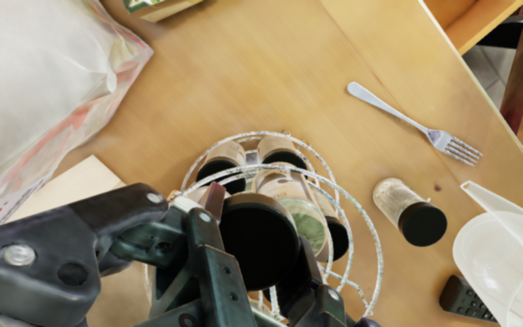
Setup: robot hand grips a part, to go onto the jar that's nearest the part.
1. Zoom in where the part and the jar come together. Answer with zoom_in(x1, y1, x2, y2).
zoom_in(160, 80, 390, 310)
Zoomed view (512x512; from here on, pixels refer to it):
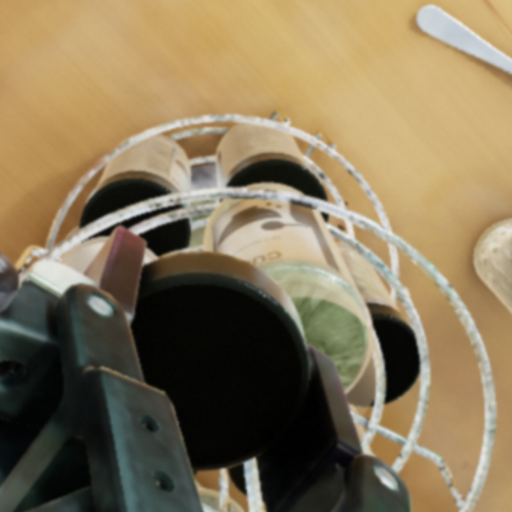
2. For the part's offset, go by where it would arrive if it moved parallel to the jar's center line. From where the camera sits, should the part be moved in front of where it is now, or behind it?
behind
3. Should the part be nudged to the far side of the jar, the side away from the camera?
Yes
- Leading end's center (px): [199, 348]
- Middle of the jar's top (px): [291, 348]
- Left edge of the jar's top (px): [218, 358]
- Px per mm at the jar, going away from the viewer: 3.6
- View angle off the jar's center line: 29.6 deg
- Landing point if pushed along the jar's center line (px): [199, 303]
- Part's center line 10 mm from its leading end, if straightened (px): [199, 372]
